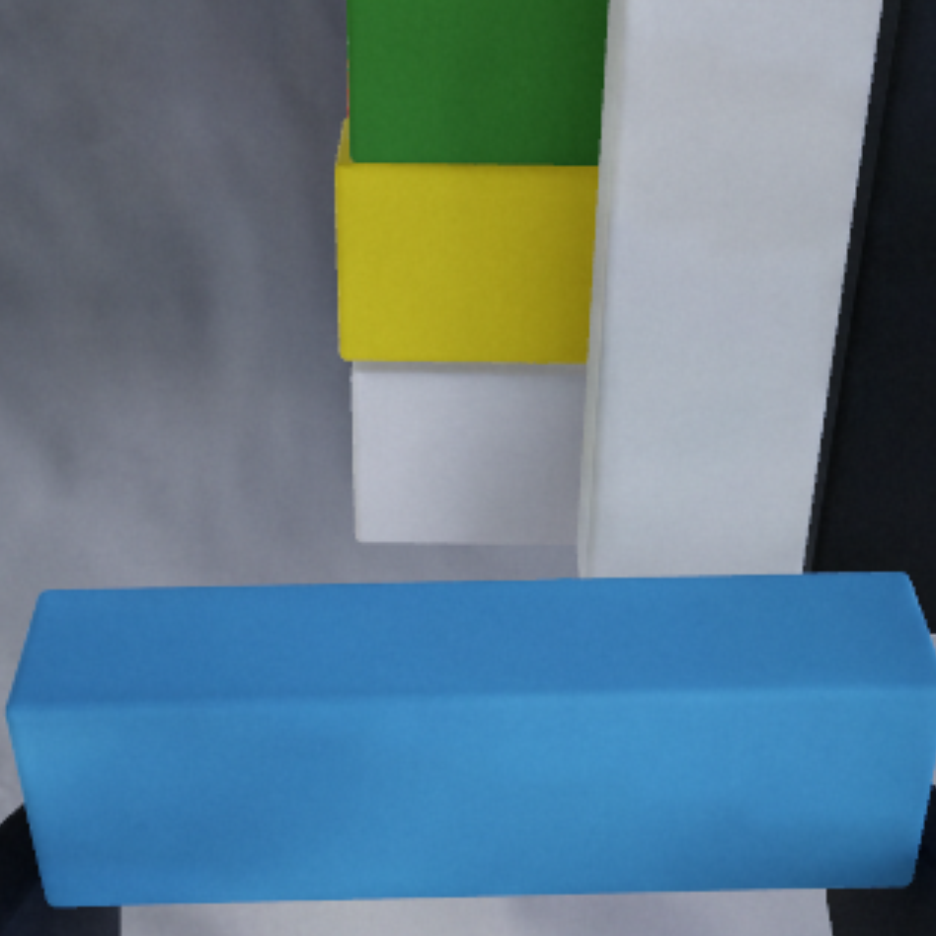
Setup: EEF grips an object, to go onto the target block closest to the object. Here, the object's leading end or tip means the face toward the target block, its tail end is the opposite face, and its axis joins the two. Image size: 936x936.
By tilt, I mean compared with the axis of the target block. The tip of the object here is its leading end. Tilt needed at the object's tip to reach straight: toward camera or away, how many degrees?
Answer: Away, 3.9°

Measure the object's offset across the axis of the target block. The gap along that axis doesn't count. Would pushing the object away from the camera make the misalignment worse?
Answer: Yes

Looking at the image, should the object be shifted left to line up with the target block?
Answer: Yes
